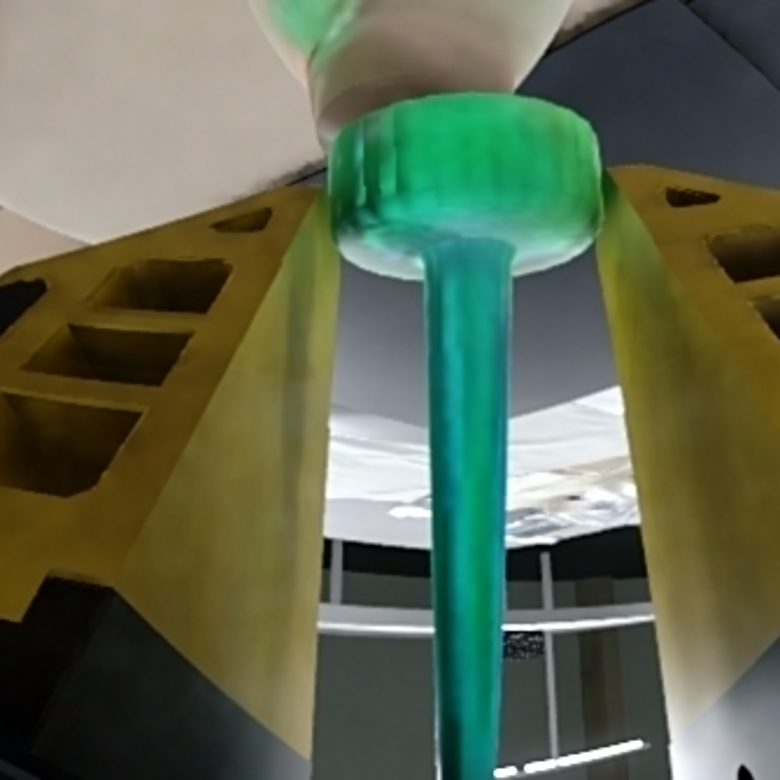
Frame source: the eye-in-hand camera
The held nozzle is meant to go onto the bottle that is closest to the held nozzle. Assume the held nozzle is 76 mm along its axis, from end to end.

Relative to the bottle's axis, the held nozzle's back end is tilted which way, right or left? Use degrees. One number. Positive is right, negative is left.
+1
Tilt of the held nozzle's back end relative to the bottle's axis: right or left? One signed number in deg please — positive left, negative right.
-1
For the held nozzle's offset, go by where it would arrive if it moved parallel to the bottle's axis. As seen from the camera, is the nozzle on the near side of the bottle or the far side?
near
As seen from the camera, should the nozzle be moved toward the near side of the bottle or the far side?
far
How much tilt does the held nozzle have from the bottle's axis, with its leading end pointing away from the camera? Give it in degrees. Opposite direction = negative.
-10
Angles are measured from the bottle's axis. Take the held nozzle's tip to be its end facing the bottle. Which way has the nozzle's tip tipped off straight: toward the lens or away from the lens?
Toward the lens, by 10°.
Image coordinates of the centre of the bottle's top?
(411, 135)
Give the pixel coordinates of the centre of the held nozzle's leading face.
(462, 151)
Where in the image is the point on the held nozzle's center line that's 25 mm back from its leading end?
(472, 354)
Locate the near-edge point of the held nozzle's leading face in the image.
(465, 88)
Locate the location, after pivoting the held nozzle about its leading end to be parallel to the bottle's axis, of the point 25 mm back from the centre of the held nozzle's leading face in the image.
(471, 344)
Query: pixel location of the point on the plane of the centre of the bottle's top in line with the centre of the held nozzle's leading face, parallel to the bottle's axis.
(461, 123)
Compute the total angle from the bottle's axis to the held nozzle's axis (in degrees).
10
